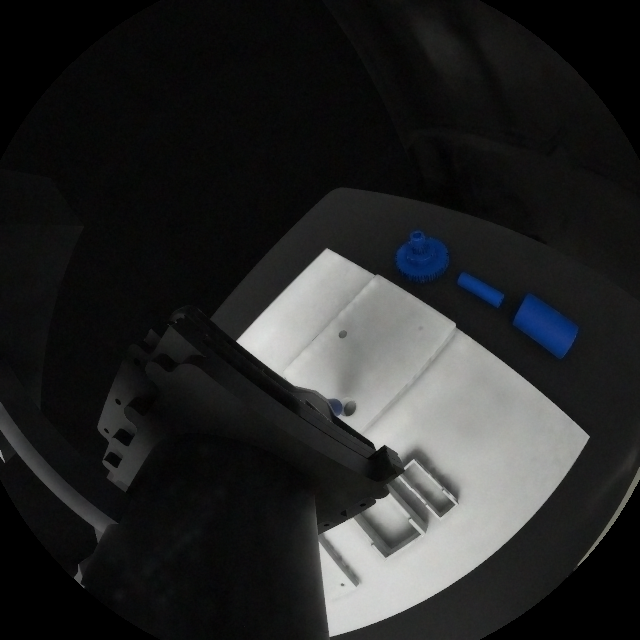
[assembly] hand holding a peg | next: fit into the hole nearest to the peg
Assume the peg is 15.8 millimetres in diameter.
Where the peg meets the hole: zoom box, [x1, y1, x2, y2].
[290, 360, 390, 460]
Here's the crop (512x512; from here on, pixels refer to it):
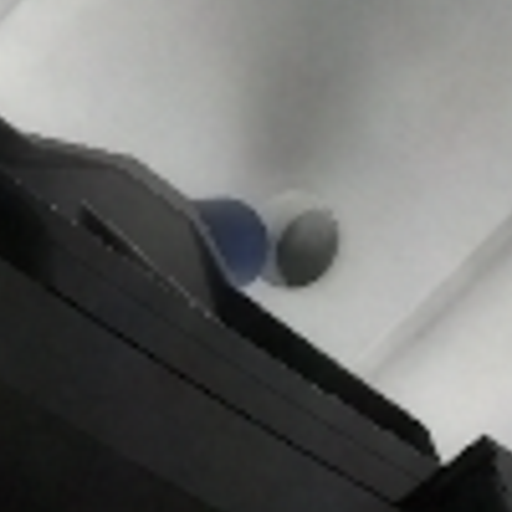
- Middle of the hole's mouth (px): [292, 240]
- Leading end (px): [223, 244]
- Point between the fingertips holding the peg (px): [105, 224]
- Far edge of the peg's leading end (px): [181, 227]
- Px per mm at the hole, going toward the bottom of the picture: 5.7
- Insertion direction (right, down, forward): [0.46, 0.47, 0.75]
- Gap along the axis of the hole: 20 mm
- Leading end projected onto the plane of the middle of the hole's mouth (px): [271, 263]
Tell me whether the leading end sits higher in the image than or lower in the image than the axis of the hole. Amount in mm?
Lower, 5 mm
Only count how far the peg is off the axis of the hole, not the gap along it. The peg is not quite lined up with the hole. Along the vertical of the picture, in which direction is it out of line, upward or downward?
Downward
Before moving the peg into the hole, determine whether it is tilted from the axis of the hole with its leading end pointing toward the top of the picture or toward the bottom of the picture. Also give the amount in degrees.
Hard to tell from this view: somewhere between 39 degrees up and 6 degrees up. A closer look or another angle would help.
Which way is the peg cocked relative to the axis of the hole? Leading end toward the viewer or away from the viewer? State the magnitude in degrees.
Can't tell exactly from this view: probably between 6 degrees toward and 27 degrees away. I'd look again from closer, or from another side.
